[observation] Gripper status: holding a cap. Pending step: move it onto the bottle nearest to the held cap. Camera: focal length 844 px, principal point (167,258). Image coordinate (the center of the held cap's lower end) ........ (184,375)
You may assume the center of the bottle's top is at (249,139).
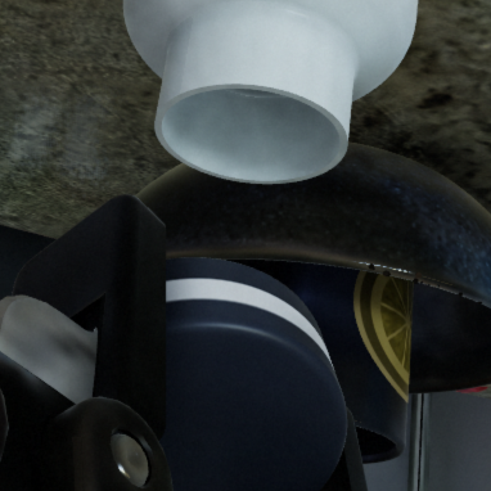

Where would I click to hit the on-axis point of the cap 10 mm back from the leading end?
(191,424)

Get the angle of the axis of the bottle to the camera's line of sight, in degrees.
60

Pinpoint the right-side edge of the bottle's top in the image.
(346,152)

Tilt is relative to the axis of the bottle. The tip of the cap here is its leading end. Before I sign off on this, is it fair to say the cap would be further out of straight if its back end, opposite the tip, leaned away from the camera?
No

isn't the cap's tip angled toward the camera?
no

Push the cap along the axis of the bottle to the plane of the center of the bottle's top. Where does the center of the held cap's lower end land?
(223,118)

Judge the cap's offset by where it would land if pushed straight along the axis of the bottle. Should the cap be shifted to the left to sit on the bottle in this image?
No

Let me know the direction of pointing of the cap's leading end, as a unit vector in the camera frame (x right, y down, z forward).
[-0.07, -0.53, 0.84]

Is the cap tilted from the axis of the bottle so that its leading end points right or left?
Left

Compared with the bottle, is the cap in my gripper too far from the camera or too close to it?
It's too close to the camera.

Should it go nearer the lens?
No
